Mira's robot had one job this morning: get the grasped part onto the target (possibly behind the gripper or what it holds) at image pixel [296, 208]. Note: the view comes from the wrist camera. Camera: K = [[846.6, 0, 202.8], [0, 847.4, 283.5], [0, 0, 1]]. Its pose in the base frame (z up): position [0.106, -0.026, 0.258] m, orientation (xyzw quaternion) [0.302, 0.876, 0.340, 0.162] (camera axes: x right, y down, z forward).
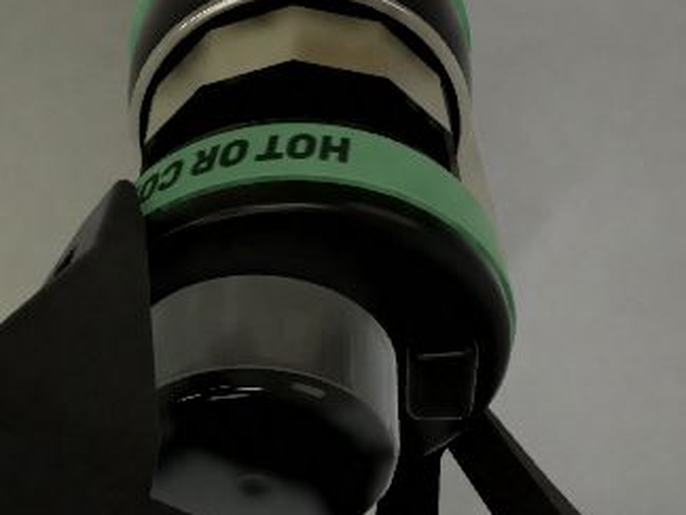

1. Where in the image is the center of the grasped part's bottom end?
(292, 275)
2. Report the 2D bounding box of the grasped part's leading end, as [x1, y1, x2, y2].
[105, 113, 489, 394]
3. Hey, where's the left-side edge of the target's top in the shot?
(135, 209)
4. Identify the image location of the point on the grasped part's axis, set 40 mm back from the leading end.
(291, 451)
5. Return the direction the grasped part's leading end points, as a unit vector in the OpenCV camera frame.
[0.08, -0.70, 0.71]
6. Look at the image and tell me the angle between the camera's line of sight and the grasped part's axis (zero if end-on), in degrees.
44°
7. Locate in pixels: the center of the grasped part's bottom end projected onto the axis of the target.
(296, 261)
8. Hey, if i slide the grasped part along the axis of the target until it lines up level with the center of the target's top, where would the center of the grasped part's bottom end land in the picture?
(292, 222)
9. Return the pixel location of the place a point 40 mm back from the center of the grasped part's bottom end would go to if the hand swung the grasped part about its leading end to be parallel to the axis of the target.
(292, 450)
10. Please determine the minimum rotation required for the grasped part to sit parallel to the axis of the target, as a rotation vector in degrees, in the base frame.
[0, 0, 0]
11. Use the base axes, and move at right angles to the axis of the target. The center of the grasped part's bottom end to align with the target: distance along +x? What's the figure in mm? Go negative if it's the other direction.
-2.8
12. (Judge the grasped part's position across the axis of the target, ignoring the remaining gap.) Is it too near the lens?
No
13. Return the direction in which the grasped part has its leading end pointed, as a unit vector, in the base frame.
[-0.01, 0.00, -1.00]
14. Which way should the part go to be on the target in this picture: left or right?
right
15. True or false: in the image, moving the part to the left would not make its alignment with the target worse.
False
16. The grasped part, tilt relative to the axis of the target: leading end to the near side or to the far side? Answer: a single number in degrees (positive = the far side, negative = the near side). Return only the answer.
0
